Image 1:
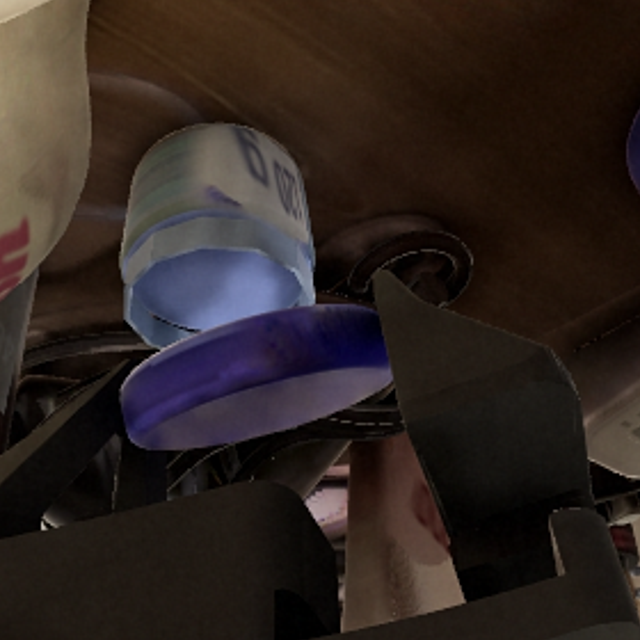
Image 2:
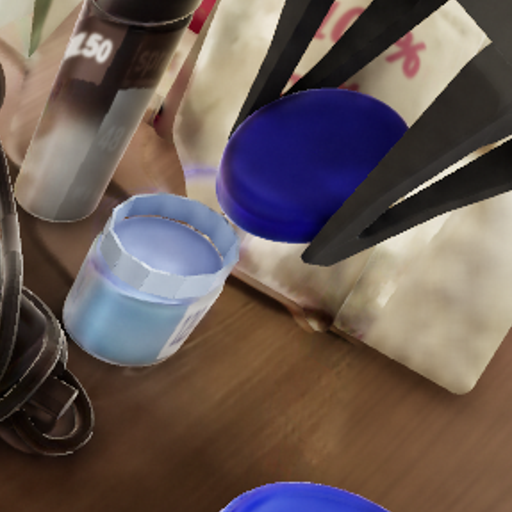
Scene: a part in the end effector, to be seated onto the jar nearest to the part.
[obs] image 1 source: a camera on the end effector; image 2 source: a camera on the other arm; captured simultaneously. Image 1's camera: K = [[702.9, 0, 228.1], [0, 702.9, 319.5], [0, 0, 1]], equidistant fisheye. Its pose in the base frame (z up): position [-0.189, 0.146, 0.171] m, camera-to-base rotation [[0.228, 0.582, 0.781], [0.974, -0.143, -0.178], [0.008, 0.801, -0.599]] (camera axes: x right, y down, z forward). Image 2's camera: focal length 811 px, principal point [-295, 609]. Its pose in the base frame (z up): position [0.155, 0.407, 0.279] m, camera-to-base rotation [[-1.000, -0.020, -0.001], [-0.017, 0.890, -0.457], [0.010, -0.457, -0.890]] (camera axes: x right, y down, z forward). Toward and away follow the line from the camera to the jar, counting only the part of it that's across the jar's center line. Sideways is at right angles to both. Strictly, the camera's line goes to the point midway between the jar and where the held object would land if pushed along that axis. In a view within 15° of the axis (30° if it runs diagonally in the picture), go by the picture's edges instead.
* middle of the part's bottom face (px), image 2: [305, 181]
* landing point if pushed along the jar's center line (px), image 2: [248, 259]
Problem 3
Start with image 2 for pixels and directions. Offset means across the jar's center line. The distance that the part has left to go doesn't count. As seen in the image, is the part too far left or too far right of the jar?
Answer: Too far right
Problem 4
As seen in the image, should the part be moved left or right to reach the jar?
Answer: Left
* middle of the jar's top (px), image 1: [217, 309]
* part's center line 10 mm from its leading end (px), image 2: [314, 159]
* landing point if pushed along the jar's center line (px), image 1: [250, 237]
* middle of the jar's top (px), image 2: [174, 234]
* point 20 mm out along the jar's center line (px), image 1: [217, 370]
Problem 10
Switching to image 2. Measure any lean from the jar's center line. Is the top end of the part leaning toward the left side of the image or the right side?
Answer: Left side
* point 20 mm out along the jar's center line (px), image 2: [201, 190]
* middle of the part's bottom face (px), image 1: [254, 355]
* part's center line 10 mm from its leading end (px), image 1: [265, 399]
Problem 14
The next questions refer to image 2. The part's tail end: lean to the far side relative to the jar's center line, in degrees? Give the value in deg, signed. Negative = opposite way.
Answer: -19
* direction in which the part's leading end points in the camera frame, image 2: [0.33, 0.30, 0.90]
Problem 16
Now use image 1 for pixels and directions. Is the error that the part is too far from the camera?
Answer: No
